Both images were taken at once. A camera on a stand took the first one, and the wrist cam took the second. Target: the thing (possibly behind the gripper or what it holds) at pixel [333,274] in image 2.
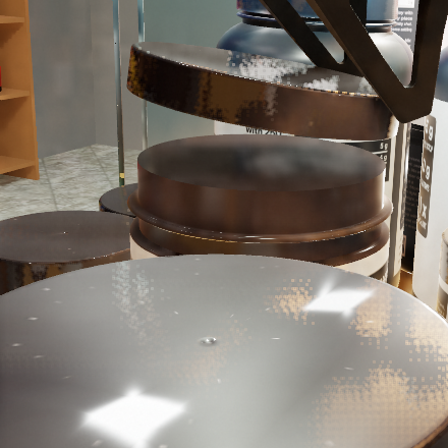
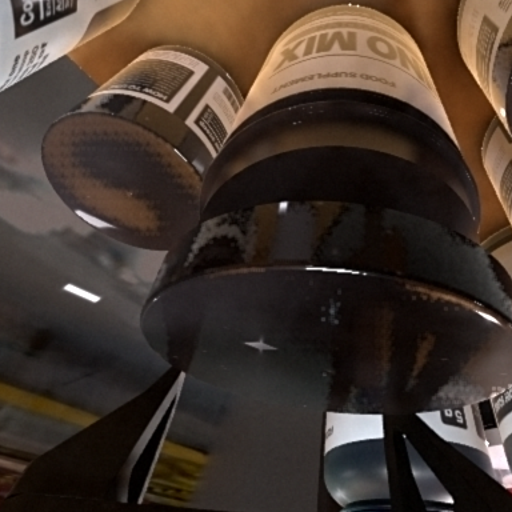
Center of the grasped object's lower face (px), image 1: (265, 108)
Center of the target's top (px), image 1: (264, 158)
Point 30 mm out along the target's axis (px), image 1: (265, 95)
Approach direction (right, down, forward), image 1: [-0.06, 0.95, 0.29]
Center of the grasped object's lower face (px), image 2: (331, 321)
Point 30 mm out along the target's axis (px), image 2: (330, 335)
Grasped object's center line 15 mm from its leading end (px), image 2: (328, 360)
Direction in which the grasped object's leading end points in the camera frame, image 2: [0.10, -0.83, 0.55]
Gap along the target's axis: 24 mm
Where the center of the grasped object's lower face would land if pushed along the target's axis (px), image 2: (333, 275)
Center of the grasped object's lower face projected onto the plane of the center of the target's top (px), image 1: (264, 158)

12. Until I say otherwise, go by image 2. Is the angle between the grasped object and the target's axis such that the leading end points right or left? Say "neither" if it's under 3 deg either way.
neither

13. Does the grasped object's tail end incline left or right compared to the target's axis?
Left

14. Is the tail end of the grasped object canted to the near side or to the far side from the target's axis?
Far side
